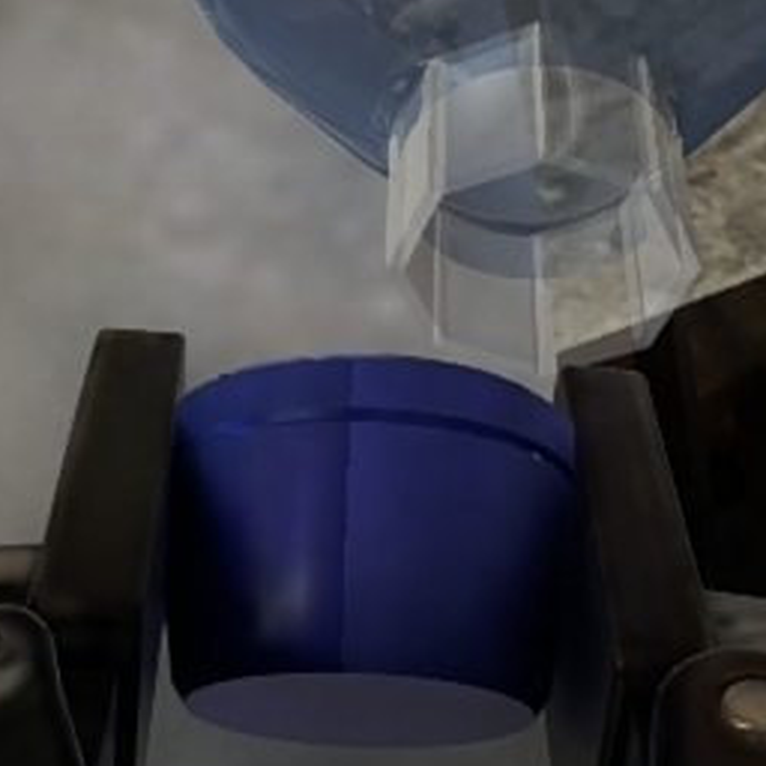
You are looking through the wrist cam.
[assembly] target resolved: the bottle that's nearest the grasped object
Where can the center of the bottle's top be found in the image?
(543, 270)
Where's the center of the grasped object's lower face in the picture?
(372, 425)
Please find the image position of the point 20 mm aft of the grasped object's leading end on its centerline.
(360, 691)
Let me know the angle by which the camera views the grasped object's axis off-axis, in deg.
69.8°
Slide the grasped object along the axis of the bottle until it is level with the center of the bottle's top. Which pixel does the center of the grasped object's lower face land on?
(378, 293)
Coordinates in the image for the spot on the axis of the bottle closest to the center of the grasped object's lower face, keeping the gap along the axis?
(551, 402)
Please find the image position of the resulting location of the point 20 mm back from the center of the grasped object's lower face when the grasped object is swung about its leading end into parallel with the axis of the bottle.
(362, 649)
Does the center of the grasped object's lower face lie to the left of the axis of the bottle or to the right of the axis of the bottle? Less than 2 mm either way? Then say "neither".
Left
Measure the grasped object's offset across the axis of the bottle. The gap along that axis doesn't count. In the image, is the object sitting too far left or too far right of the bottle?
Left
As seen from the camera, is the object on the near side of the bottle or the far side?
far
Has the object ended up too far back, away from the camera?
Yes
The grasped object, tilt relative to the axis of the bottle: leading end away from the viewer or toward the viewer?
Toward
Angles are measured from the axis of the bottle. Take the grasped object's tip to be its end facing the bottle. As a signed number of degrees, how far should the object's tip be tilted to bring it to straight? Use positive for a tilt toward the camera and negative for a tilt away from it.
-20.5°
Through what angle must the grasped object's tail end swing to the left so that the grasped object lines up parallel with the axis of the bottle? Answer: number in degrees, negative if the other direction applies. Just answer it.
-1.3
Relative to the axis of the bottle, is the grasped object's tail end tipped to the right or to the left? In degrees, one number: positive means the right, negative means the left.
-1.3
